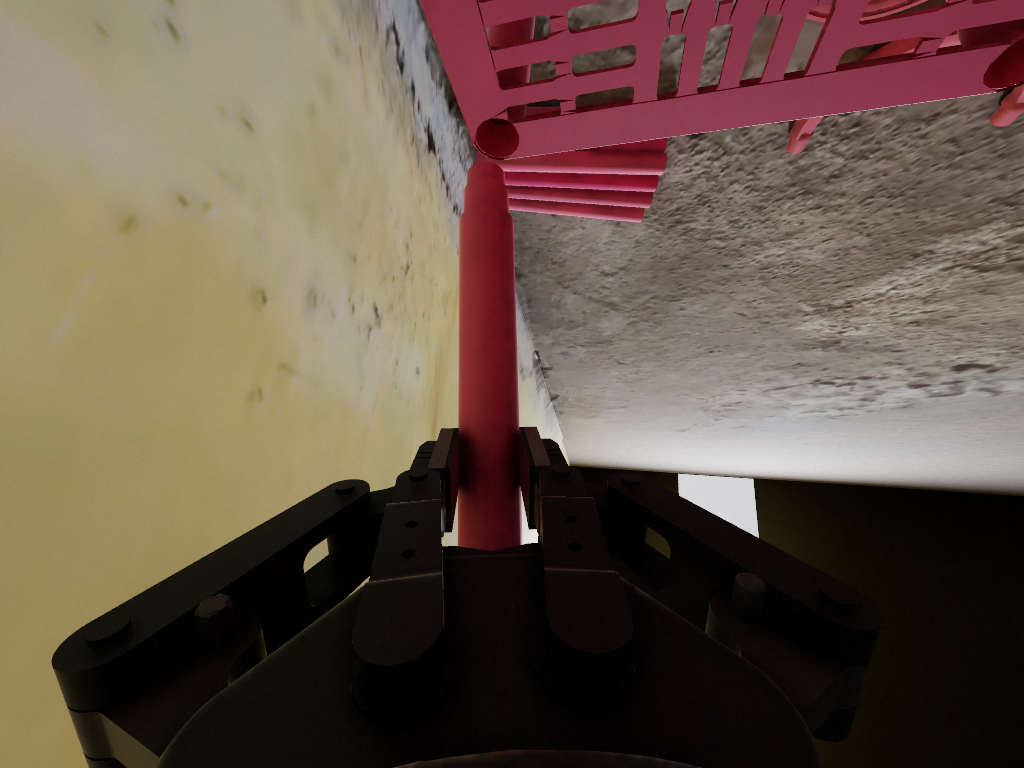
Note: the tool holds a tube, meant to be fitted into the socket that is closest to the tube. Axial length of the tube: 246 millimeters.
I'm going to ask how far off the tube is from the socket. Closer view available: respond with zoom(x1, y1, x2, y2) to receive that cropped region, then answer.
zoom(390, 60, 630, 300)
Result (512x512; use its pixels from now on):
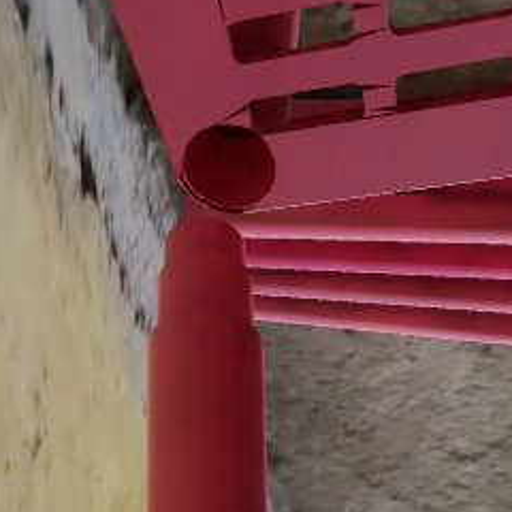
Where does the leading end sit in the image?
(204, 248)
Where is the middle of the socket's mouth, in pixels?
(229, 167)
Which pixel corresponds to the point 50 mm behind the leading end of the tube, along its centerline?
(207, 456)
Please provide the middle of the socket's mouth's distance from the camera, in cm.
22.7 cm
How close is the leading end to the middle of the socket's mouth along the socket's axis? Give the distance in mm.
23.4 mm
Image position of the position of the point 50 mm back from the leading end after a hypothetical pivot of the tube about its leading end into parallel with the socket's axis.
(178, 445)
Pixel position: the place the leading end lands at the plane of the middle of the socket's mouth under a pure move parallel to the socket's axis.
(215, 167)
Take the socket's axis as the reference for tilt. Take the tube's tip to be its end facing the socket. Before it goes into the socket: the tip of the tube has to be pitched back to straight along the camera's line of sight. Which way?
Away from the lens
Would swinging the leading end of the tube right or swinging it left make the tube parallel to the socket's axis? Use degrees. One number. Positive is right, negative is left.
7
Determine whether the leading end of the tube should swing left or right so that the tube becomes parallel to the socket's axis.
right
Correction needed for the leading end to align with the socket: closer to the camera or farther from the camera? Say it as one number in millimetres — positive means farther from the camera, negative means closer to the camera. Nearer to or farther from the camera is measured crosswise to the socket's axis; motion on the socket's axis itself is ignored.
-0.6
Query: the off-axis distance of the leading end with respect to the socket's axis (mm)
3.3 mm
